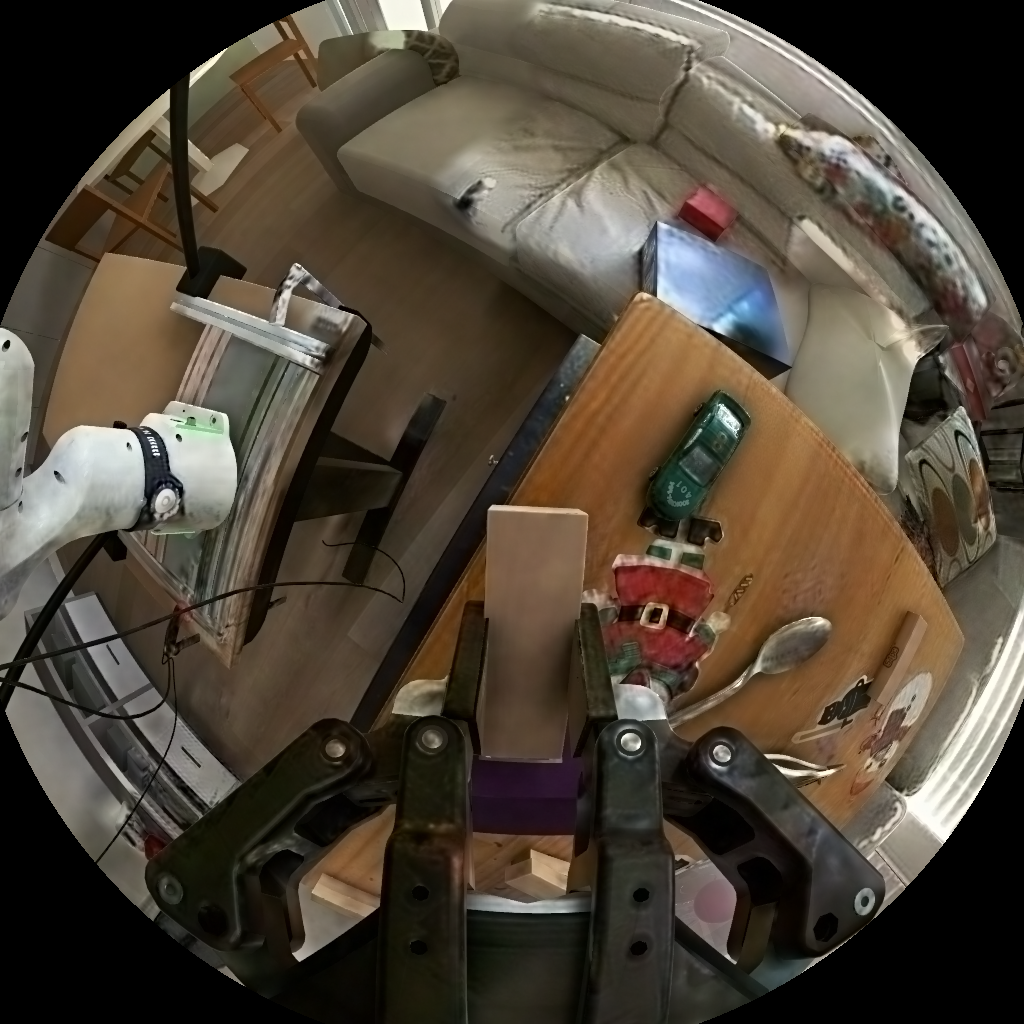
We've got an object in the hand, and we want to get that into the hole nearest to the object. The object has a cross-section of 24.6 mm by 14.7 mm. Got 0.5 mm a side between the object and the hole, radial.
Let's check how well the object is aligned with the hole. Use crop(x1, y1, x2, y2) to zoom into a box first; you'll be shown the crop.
crop(270, 500, 720, 950)
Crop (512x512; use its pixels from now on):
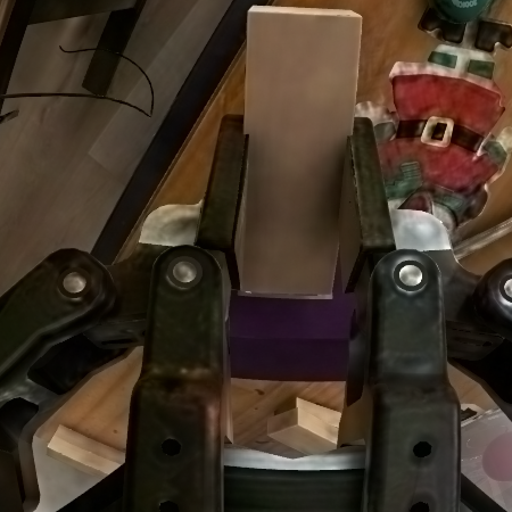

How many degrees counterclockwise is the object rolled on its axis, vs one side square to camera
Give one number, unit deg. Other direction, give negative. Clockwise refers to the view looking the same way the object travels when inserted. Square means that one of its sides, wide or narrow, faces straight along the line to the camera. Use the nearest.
3

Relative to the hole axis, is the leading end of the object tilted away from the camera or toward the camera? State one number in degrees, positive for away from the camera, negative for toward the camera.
-11

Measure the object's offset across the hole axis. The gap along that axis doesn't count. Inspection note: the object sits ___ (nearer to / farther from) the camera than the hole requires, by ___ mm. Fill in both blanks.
Nearer to, 14.6 mm

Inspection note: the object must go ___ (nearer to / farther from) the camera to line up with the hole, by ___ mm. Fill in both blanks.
Farther from, 14.6 mm
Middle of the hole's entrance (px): [285, 276]
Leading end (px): [286, 277]
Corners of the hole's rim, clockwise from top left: [249, 258], [323, 261], [325, 295], [245, 292]
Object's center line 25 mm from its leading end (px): [291, 205]
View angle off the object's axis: 49°
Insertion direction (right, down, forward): [-0.03, 0.96, 0.28]
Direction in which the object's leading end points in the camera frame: [-0.05, 0.99, 0.10]
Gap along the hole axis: 18.0 mm
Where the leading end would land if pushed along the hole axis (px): [283, 311]
